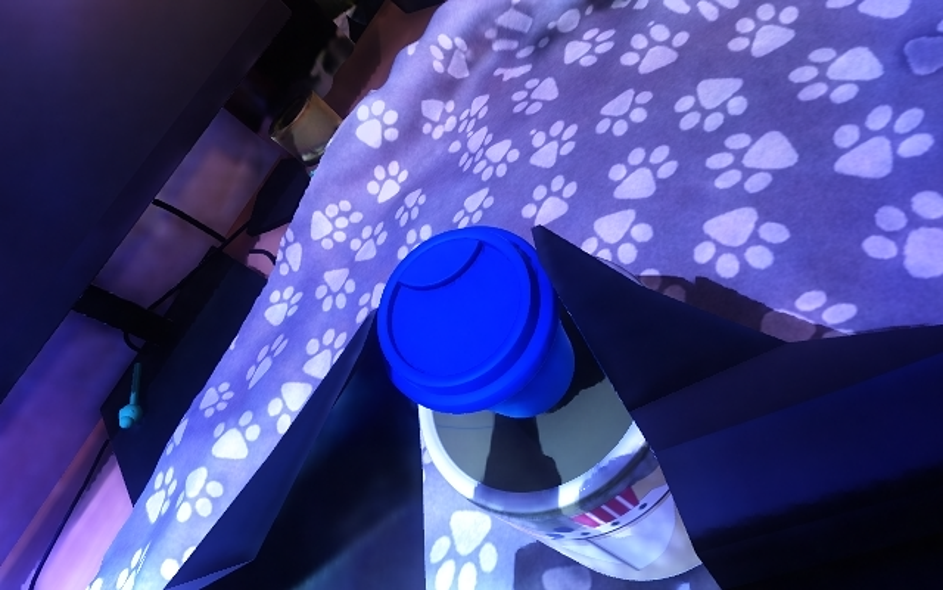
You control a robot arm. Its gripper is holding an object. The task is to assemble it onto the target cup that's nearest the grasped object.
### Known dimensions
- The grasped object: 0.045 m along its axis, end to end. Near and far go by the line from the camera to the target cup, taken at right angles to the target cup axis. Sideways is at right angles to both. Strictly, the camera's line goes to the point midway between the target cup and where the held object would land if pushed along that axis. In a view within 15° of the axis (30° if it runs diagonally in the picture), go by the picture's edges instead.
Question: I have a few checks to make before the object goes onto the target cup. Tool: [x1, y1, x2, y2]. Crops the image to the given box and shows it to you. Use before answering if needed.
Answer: [310, 60, 840, 590]
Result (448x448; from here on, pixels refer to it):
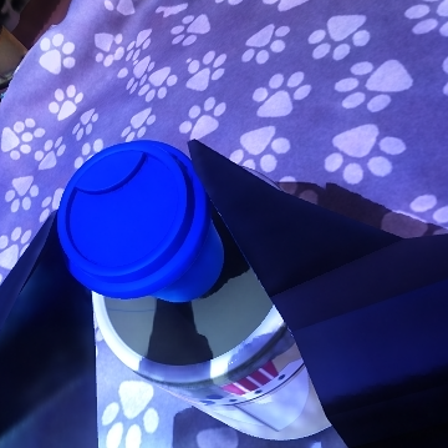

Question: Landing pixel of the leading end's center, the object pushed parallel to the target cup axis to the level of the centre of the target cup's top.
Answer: (193, 268)

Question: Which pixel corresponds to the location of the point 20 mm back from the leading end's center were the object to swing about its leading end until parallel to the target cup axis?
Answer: (146, 231)

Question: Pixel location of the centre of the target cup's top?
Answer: (184, 260)

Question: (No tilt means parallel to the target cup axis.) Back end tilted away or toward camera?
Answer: toward

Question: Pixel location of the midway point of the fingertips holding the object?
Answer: (128, 193)

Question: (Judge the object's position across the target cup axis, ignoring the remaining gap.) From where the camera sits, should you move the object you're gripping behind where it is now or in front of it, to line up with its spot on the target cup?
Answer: Behind

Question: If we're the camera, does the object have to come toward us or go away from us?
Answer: away from us

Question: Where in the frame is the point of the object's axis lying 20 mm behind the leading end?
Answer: (158, 238)

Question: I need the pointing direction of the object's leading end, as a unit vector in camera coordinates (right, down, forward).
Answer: [0.40, 0.38, 0.83]

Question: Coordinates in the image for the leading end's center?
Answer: (181, 258)
